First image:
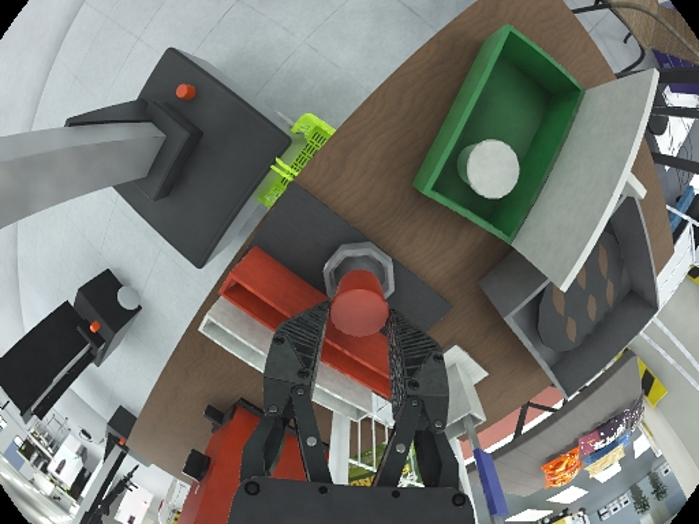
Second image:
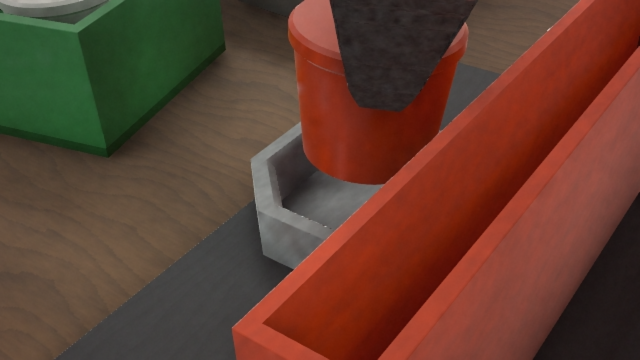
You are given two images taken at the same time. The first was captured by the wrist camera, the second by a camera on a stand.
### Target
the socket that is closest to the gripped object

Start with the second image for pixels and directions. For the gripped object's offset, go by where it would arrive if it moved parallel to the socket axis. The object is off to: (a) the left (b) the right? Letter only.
b
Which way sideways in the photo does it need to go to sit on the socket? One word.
left
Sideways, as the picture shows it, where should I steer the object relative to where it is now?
Further left
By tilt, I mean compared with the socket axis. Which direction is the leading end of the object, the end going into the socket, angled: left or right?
left
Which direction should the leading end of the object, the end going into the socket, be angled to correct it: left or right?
right
